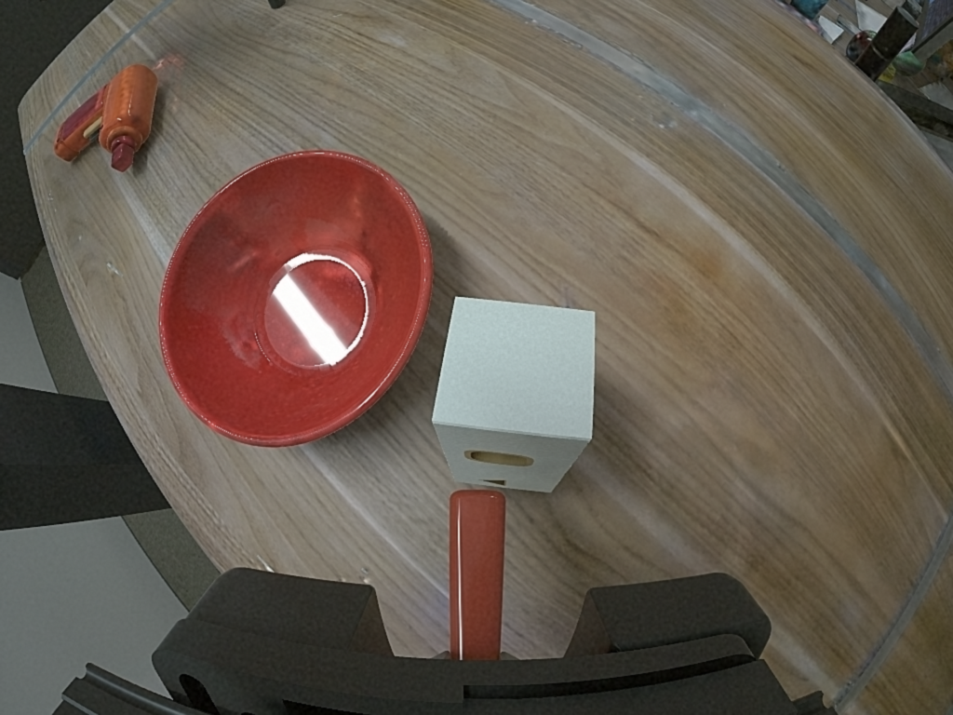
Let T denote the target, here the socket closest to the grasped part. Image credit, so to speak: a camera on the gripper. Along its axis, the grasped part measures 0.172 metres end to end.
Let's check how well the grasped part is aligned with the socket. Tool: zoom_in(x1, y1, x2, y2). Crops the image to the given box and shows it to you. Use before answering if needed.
zoom_in(300, 405, 610, 715)
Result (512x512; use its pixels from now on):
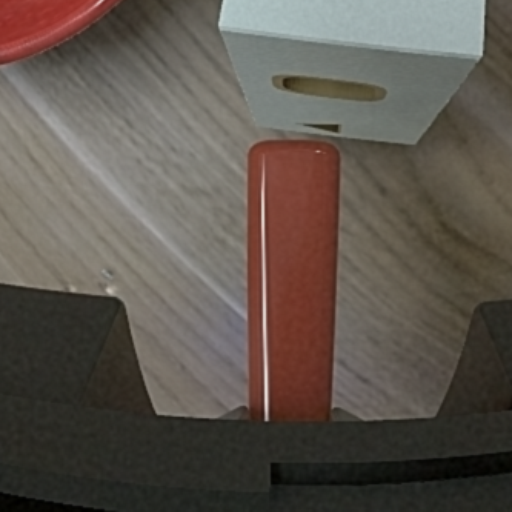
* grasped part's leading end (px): (294, 141)
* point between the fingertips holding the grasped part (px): (285, 422)
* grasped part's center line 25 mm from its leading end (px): (292, 254)
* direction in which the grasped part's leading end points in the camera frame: [0.02, -0.87, 0.49]
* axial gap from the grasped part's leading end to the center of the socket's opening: 13 mm
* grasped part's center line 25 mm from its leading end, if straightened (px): (278, 254)
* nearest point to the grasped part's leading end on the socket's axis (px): (321, 145)
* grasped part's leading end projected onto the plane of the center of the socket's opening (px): (302, 84)
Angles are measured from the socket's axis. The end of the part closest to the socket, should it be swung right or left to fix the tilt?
It should be swung right.
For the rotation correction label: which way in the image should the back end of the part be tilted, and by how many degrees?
Left, 7°
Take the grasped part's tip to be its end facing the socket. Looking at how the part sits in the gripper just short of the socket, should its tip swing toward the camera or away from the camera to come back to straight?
Its tip should swing 3° toward the camera.
